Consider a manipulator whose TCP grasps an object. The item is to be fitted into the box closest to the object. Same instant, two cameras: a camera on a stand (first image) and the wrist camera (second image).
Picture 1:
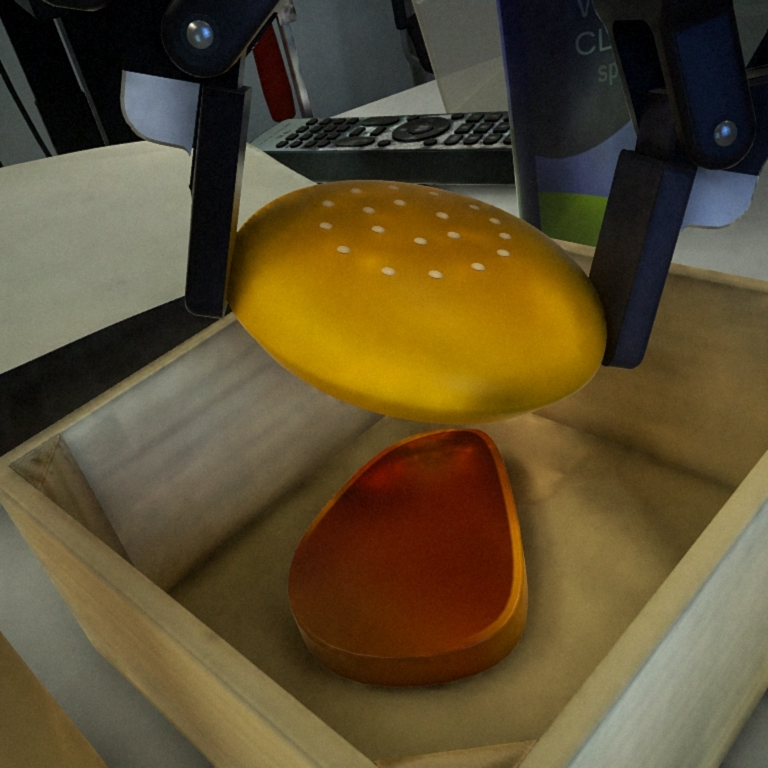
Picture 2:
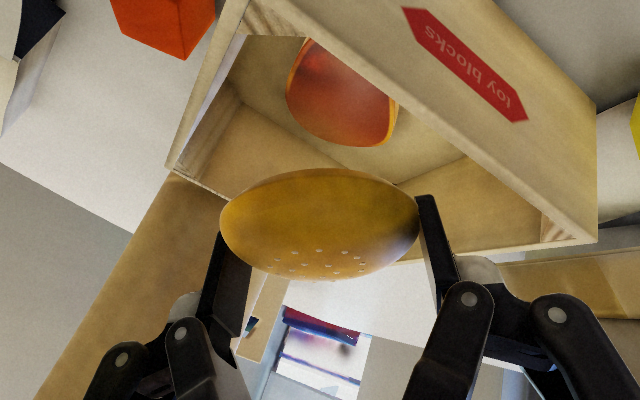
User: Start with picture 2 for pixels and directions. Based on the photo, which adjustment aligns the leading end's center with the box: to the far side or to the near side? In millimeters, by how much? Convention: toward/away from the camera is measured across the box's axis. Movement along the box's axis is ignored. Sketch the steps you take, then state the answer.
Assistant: Picture 2: leading end at [320, 217], box at [332, 196]
Picture 1: leading end at [407, 317], box at [418, 393]
Let g be the gap along the axis, d the offset away from picture 2's camera, and s the offset to the right in picture 2
s ≈ -1.8 mm
In picture 2 it looks 9.4 mm out along the axis: 0.9 g + 0.44 d = 9.4
In picture 1 it looks 15.0 mm out along the axis: 0.81 g - 0.53 d - 0.25 s = 15.0
Solving: g = 13.7 mm, d = -6.6 mm
Final answer: 6.6 mm to the far side
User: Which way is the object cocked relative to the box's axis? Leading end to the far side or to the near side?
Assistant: Far side
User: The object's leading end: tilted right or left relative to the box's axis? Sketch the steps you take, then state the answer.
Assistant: Leading end at [320, 217]
20 mm back along its center line: [322, 266]
If it were straight, that would be at [303, 265]
The difference has a component of 18.8 px right
At about 2.77 px/mm, that's 18.8 / 2.77 = 6.8 mm
Its tail end leans asin(6.8 / 20) = 20° that way, so its leading end points left
Final answer: Left
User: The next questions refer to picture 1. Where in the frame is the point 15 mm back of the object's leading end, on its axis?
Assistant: [423, 248]
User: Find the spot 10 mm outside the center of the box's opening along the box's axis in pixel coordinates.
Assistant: [409, 351]
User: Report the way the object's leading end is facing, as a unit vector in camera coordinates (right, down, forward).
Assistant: [-0.17, 0.80, 0.57]
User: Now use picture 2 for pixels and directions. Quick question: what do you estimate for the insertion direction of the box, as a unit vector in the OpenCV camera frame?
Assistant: [0.31, -0.85, 0.42]
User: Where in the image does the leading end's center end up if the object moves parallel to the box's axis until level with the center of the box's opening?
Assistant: [330, 188]
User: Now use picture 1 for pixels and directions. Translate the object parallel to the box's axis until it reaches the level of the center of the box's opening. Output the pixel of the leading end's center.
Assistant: [419, 373]
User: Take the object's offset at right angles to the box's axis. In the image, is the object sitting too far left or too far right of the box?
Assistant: Right
